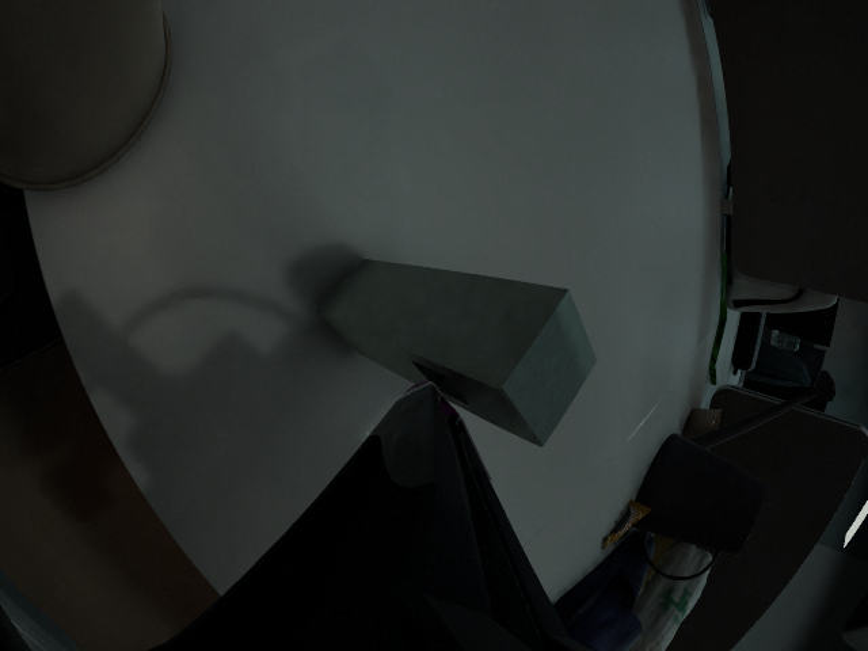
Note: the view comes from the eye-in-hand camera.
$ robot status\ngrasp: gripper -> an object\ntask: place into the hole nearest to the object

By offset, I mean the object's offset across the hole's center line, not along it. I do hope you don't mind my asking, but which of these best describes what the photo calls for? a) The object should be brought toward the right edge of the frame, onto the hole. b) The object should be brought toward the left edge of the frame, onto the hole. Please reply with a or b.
b

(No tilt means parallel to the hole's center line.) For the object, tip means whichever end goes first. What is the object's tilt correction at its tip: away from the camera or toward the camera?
The tip needs 11° away from the camera.

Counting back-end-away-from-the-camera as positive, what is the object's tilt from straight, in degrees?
11 degrees

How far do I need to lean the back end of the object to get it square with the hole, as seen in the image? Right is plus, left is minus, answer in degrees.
9°

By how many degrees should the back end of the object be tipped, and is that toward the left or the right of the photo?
9°, toward the right.

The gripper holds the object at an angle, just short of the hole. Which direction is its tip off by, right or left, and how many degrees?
Right, 9 degrees
